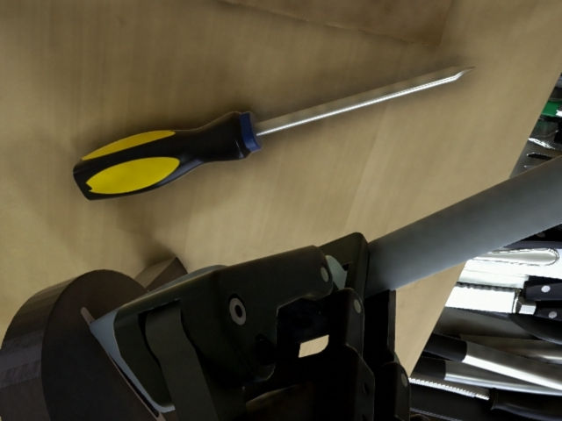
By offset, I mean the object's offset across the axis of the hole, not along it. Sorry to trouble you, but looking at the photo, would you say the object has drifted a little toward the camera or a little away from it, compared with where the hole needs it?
toward
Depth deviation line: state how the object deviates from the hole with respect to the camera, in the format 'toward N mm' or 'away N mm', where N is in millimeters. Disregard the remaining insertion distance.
toward 5 mm
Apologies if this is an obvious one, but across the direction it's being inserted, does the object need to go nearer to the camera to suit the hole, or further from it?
further
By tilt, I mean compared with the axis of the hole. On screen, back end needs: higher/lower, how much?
Lower, 5°
